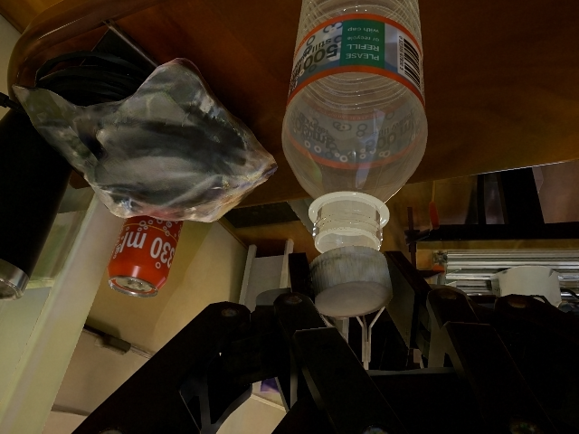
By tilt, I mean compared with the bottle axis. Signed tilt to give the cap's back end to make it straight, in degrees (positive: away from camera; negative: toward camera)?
+6.3°
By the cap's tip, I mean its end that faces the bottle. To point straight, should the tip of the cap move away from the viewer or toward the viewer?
toward
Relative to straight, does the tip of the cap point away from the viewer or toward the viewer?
away
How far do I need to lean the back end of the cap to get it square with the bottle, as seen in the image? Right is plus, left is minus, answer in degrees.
-11.1°
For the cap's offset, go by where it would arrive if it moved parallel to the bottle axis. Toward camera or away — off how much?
5.4 mm away from the camera.
